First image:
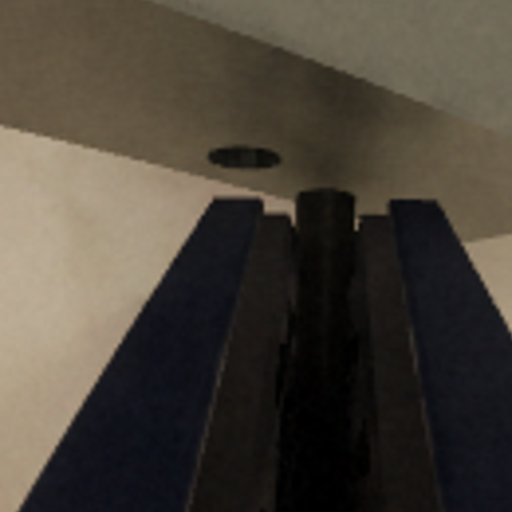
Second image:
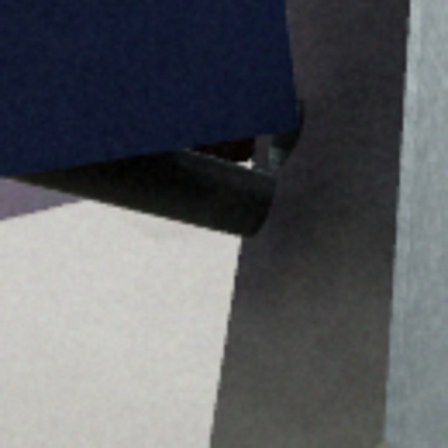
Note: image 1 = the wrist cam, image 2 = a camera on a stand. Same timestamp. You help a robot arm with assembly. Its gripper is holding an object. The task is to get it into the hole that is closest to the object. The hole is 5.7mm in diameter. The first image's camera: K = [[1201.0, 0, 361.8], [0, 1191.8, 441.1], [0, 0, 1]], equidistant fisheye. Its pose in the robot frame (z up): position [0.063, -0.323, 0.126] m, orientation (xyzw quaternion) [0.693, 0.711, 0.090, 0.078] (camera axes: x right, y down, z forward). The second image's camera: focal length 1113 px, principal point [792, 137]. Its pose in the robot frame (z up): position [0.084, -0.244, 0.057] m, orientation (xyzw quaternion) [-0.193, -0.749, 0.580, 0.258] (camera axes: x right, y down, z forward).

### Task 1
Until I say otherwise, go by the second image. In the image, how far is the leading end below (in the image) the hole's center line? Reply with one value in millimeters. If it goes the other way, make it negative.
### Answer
+6

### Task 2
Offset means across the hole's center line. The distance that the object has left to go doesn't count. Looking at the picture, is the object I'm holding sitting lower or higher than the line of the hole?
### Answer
lower

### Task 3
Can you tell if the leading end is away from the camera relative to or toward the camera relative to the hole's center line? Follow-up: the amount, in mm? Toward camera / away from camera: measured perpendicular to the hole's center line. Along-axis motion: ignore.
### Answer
toward, 5 mm

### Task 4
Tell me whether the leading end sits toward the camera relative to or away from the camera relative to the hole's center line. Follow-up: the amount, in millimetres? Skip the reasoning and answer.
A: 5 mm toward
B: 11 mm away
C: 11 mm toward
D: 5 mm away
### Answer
A
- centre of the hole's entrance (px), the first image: [244, 158]
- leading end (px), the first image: [326, 197]
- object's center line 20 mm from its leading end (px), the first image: [322, 448]
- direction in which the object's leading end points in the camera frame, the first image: [0.01, -1.00, 0.08]
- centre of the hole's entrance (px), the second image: [286, 134]
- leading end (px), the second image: [258, 206]
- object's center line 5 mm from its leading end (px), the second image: [183, 186]
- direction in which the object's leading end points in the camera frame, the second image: [0.70, 0.31, 0.65]
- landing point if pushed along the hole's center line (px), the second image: [282, 212]
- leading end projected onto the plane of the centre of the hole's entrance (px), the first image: [326, 177]
